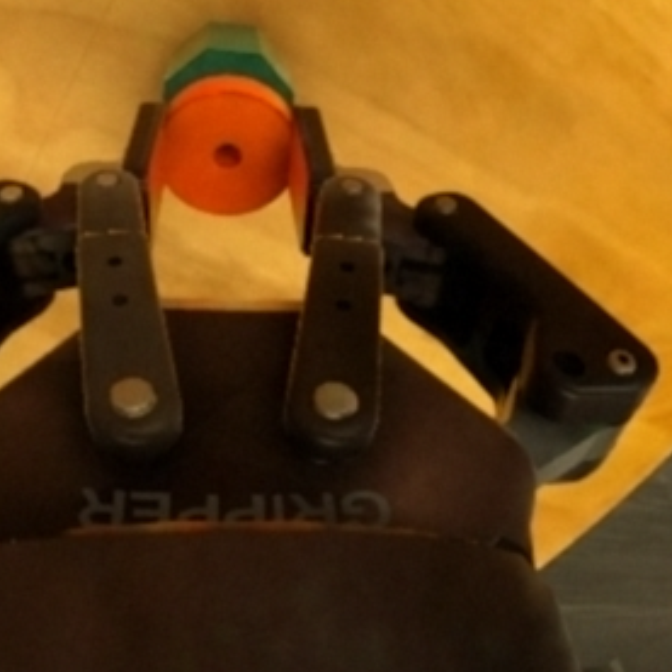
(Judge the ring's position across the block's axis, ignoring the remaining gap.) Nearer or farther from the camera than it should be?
farther
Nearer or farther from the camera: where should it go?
nearer
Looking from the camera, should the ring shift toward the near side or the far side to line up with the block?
Near side
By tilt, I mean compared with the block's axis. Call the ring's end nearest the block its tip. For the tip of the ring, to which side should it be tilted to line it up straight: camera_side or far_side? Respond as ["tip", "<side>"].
["tip", "far_side"]
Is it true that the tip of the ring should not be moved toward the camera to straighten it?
Yes
